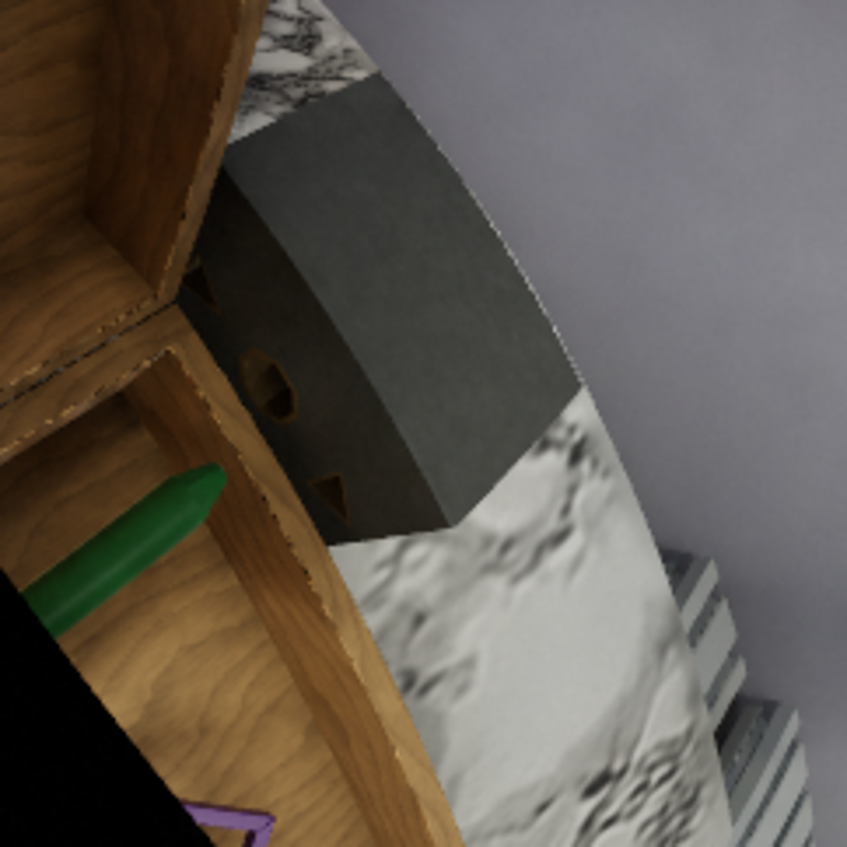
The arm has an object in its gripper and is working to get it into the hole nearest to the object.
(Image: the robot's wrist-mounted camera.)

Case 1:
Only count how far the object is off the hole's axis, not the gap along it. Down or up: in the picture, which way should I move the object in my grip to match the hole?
up
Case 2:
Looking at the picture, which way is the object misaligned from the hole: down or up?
Down
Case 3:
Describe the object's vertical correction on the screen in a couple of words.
Move it up
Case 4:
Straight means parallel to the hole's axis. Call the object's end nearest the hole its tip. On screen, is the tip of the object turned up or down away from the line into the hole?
up
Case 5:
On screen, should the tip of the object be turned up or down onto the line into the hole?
down
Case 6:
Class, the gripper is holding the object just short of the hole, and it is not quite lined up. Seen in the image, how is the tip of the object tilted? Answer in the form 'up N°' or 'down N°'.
up 3°
